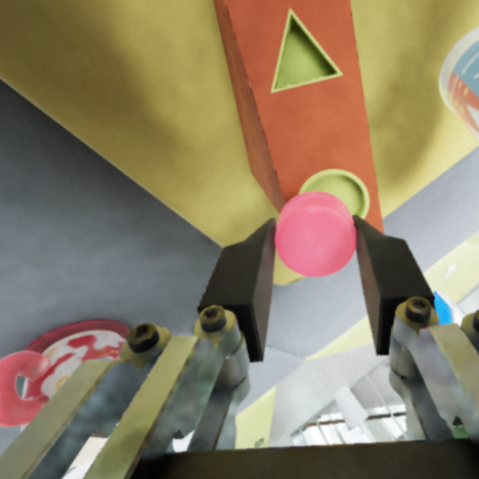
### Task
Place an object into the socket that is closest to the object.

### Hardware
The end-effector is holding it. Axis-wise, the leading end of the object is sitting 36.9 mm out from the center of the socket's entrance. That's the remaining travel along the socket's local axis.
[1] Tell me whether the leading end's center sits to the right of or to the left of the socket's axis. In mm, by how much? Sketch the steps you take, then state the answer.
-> Leading end at (315,224), socket at (333,204)
Gap along the axis ≈ 36.9 mm
Pushed straight in, it lands at (314,194)
Its miss has a component of 17.6 px to the left
Scale that way ≈ 1.82 px/mm
Offset = 17.6 / 1.82 = 9.7 mm
So: 9.7 mm left
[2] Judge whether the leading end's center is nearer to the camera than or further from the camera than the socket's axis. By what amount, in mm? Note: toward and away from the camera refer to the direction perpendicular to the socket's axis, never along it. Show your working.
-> Leading end at (315,224), socket at (333,204)
Gap along the axis ≈ 36.9 mm
Pushed straight in, it lands at (314,194)
Its miss has a component of 11.9 px nearer to the camera
Scale that way ≈ 1.69 px/mm
Offset = 11.9 / 1.69 = 7.0 mm
So: 7.0 mm nearer
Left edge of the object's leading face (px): (279,228)
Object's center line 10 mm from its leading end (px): (315,235)
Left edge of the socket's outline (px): (301,207)
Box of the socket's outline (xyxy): [301, 173, 365, 232]
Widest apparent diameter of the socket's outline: 64 px
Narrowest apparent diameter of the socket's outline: 58 px
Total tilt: 1 degree
